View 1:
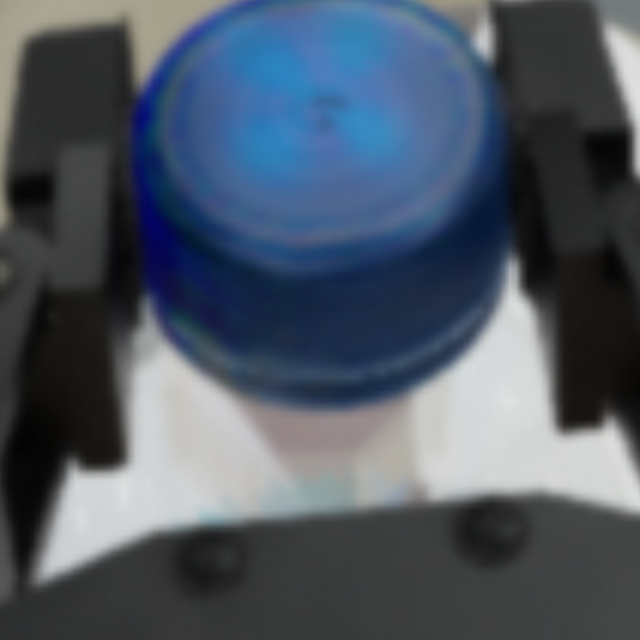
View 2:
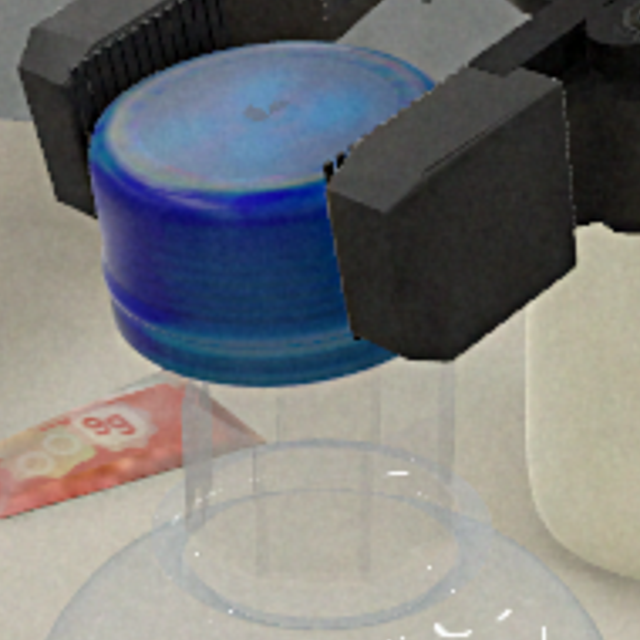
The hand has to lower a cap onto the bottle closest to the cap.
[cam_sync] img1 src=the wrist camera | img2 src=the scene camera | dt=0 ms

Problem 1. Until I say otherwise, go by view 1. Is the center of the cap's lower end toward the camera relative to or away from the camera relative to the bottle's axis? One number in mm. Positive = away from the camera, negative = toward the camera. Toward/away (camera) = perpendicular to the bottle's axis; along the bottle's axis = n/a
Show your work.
View 1: lower end at x=326, y=250, bottle at x=306, y=330
View 2: lower end at x=289, y=290, bottle at x=320, y=385
Let g be the gap along the axis, d the offset away from view 1's camera, and s the offset to the right in view 1
s ≈ 2.0 mm
In view 1 it looks 6.2 mm out along the axis: 0.5 g + 0.87 d - 0.01 s = 6.2
In view 2 it looks 8.3 mm out along the axis: 0.88 g - 0.33 d + 0.35 s = 8.3
Solving: g = 9.3 mm, d = 1.8 mm
So: 1.8
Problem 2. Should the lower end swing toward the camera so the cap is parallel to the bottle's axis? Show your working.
If it were straight, the cap would be seen about 32° from end-on
It's seen about 39° from end-on
Its back end leans 39 - 32 = 7° away from the camera, so its lower end points toward the camera
So: No
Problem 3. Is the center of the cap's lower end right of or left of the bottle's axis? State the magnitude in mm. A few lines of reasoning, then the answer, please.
Lower end at x=326, y=250, bottle at x=306, y=330
Gap along the axis ≈ 9.3 mm
Pushed straight on, it lands at x=328, y=310
Its miss has a component of 23.2 px right
Scale that way ≈ 11.42 px/mm
Offset = 23.2 / 11.42 = 2.0 mm
So: Right, 2.0 mm
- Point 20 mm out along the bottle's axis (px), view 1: x=299, y=198
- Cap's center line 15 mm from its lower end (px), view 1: x=320, y=127
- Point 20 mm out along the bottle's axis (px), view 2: x=318, y=178
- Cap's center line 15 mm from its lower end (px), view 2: x=270, y=137
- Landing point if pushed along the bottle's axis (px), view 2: x=290, y=383
